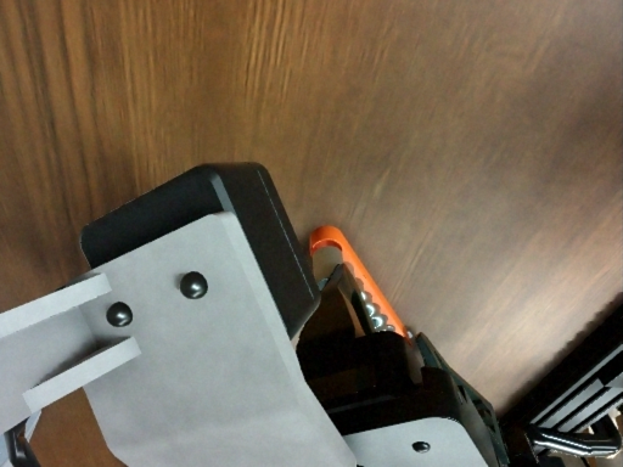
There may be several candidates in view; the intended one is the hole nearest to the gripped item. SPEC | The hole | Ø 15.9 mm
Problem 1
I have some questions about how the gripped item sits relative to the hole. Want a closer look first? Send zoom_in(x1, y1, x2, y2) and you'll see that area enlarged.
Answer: zoom_in(270, 190, 400, 320)
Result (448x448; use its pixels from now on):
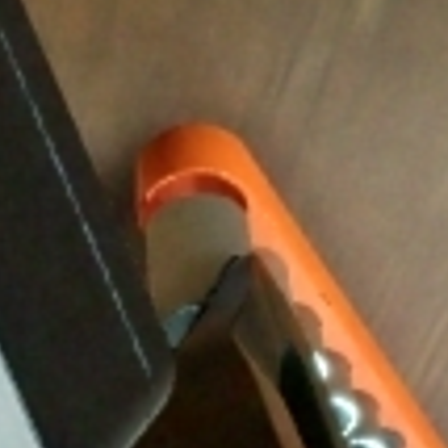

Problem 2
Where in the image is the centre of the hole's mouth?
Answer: (196, 213)

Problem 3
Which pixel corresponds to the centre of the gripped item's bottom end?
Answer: (197, 225)

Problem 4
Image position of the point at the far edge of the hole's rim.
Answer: (199, 250)

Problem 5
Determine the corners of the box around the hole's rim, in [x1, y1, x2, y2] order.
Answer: [144, 174, 247, 250]

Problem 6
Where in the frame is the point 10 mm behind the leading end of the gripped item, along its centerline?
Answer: (202, 276)

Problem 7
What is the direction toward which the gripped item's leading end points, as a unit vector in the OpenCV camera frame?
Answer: [-0.05, -0.72, 0.70]

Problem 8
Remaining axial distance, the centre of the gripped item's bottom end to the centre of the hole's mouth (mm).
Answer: 3 mm

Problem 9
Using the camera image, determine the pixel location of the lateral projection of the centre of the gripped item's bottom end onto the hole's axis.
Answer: (197, 225)

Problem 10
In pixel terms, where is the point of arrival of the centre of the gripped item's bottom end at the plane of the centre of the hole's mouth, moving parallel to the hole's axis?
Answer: (196, 213)

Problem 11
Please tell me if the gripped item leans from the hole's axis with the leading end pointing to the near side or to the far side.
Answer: Near side

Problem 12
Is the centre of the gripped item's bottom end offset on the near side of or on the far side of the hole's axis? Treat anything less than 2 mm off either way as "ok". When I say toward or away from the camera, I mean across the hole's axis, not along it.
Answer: ok
